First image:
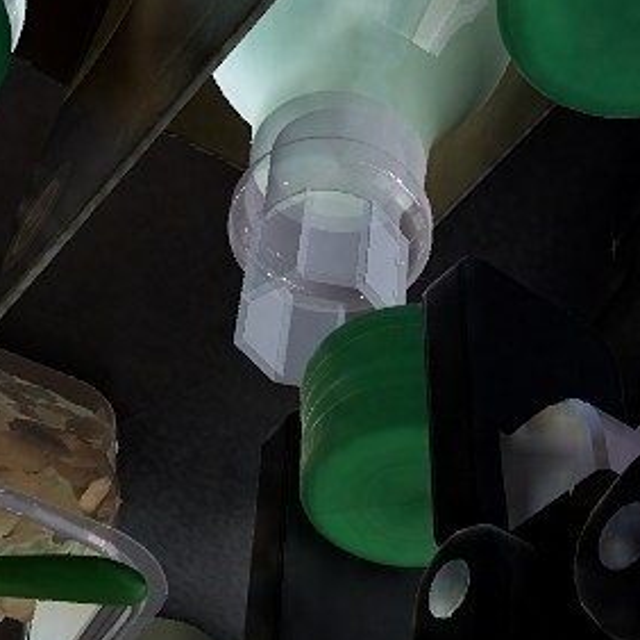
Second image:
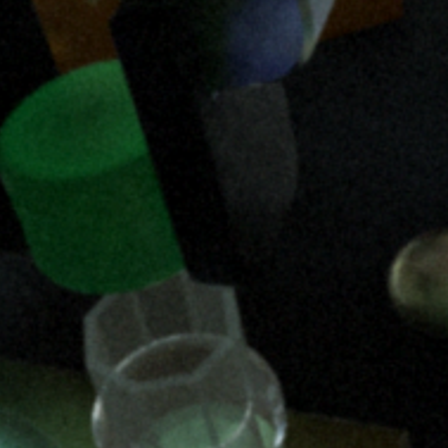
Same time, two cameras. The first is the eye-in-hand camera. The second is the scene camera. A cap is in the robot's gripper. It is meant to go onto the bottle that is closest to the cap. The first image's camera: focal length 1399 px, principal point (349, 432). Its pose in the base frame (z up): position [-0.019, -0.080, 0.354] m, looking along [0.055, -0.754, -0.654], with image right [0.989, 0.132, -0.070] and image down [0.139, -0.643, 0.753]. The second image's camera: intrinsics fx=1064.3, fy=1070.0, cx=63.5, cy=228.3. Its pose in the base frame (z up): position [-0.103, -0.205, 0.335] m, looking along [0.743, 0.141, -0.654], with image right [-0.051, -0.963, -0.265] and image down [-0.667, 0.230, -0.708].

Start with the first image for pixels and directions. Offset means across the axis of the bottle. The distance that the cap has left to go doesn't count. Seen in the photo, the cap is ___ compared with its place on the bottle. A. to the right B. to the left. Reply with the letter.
A
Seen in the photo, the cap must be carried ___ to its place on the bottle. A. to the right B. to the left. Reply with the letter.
B
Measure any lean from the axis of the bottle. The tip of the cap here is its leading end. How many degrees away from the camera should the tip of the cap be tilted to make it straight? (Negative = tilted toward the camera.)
-2°
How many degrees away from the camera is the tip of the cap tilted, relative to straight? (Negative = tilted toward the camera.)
2°
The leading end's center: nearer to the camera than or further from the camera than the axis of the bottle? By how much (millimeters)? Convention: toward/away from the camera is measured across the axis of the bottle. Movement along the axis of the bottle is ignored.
Further, 0.1 mm
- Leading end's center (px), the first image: (414, 378)
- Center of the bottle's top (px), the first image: (318, 333)
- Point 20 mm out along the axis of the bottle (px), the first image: (302, 466)
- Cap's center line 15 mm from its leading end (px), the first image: (417, 479)
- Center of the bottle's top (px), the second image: (159, 325)
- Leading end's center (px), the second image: (132, 230)
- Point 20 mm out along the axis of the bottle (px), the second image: (121, 205)
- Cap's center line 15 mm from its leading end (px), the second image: (98, 135)
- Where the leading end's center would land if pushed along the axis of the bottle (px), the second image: (142, 261)
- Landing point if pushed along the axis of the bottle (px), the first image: (416, 342)
